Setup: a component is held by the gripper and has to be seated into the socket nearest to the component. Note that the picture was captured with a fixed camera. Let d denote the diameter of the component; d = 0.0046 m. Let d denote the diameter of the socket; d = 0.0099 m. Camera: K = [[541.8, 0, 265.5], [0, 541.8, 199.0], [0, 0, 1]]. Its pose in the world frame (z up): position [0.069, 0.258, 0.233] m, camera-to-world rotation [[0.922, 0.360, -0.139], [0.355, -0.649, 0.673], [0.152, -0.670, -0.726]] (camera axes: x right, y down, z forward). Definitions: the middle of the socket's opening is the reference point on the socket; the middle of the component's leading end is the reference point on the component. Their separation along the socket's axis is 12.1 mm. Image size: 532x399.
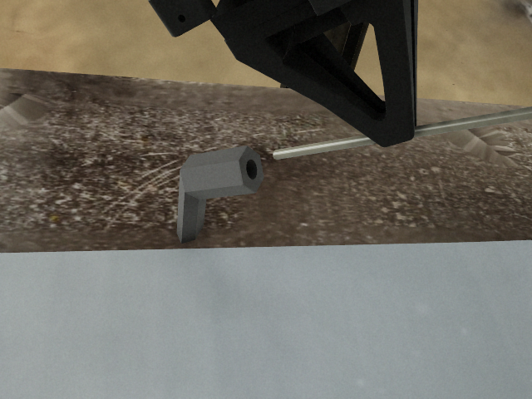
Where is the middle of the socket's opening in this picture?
(251, 169)
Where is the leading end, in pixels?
(274, 155)
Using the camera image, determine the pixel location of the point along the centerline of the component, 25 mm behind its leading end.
(322, 147)
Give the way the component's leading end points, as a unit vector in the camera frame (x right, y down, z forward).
[-0.86, 0.10, 0.50]
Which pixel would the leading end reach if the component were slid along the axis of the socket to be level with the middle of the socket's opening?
(253, 158)
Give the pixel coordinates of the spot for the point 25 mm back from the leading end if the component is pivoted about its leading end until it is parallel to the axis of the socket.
(322, 147)
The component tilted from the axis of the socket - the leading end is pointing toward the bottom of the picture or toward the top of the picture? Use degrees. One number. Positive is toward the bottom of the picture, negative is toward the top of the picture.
0
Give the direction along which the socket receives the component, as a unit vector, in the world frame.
[-0.83, -0.02, -0.56]
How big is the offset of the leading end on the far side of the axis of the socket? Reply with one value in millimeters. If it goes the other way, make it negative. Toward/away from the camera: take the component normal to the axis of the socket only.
3
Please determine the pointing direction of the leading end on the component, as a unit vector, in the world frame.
[-0.83, -0.03, -0.56]
